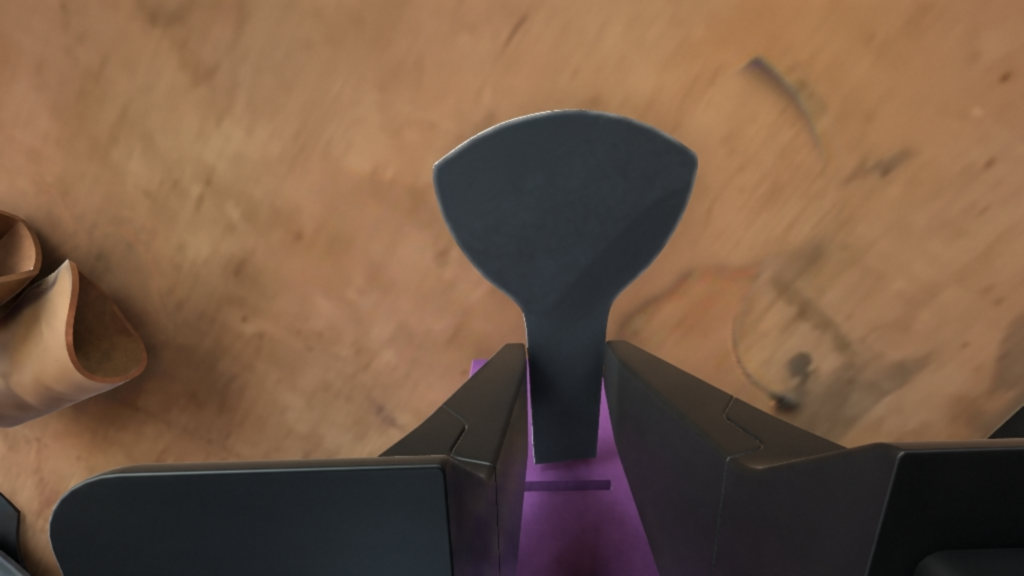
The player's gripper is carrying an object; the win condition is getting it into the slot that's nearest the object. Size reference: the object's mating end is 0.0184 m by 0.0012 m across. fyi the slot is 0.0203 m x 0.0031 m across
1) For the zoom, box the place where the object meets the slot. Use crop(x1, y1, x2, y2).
crop(400, 120, 840, 560)
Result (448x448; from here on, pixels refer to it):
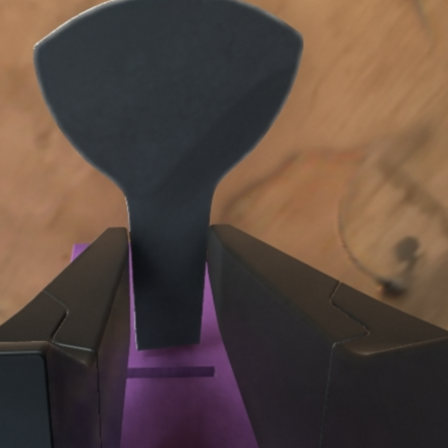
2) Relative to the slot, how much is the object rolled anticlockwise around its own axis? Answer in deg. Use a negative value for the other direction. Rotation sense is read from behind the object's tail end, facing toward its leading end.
8
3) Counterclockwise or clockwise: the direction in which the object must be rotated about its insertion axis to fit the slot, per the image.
clockwise
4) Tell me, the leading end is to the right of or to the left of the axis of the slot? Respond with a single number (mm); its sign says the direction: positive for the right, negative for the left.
0.4
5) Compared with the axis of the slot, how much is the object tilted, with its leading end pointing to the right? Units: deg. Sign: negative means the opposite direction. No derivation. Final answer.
0
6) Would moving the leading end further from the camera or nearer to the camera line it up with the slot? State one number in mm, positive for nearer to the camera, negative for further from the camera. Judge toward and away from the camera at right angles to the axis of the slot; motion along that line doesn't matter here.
6.2
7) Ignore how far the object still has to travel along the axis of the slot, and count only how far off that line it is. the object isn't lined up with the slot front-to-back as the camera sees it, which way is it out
back, away from the camera
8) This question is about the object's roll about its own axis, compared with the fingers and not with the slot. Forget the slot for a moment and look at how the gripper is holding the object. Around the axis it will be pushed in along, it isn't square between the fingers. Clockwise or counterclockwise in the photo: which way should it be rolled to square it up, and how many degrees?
clockwise, 7 degrees
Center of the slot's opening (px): (166, 372)
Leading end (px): (168, 345)
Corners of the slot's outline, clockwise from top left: (117, 368), (214, 366), (217, 376), (117, 378)
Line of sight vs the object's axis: 52 degrees
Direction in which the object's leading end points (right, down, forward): [0.03, 0.94, 0.34]
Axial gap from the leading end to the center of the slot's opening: 1.8 mm
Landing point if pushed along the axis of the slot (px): (168, 352)
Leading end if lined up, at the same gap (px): (166, 365)
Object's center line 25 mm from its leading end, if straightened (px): (168, 242)
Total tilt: 1 degree
